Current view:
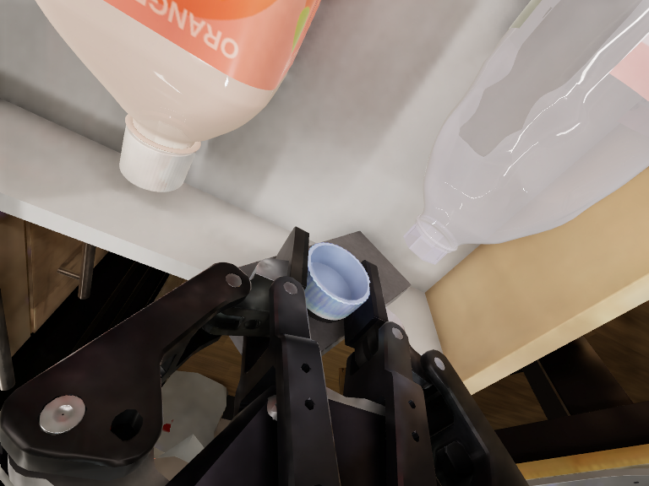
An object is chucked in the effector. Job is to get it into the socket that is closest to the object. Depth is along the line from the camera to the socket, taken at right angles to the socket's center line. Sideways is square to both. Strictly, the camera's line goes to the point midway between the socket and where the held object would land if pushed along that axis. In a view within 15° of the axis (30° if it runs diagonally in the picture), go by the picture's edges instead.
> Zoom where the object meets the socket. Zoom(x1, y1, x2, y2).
zoom(230, 260, 400, 430)
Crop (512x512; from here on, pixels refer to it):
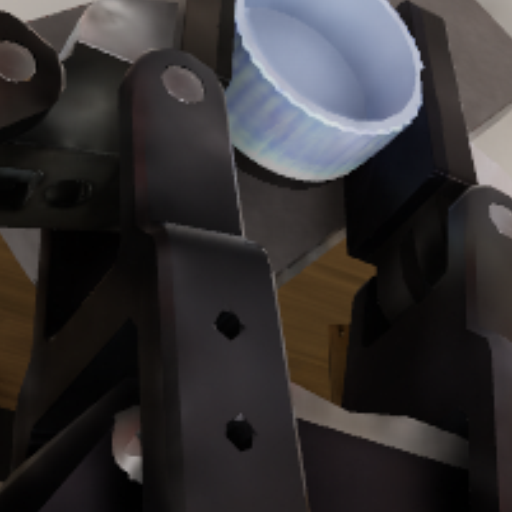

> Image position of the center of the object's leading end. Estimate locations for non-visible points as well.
(281, 88)

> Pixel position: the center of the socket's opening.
(269, 101)

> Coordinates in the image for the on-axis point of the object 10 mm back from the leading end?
(316, 49)

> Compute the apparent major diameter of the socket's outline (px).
199 px

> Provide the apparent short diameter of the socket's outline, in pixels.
132 px

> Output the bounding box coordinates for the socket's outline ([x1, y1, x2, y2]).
[179, 25, 353, 188]

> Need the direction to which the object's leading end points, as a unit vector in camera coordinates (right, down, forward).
[-0.51, 0.64, 0.58]

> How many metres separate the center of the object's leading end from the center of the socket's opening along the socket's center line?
0.016 m

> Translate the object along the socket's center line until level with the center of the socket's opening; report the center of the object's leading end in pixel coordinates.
(233, 147)

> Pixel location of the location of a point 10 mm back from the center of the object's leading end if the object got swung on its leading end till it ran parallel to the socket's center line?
(314, 47)

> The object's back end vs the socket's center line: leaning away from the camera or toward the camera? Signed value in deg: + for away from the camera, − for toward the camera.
-2

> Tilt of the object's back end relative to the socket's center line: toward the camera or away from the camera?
toward

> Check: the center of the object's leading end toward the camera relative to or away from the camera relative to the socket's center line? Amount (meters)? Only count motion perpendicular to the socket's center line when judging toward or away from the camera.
toward, 0.014 m

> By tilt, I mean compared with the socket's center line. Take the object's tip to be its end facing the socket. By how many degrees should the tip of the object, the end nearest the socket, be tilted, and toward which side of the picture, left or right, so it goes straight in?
2° to the right

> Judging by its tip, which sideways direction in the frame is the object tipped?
Left
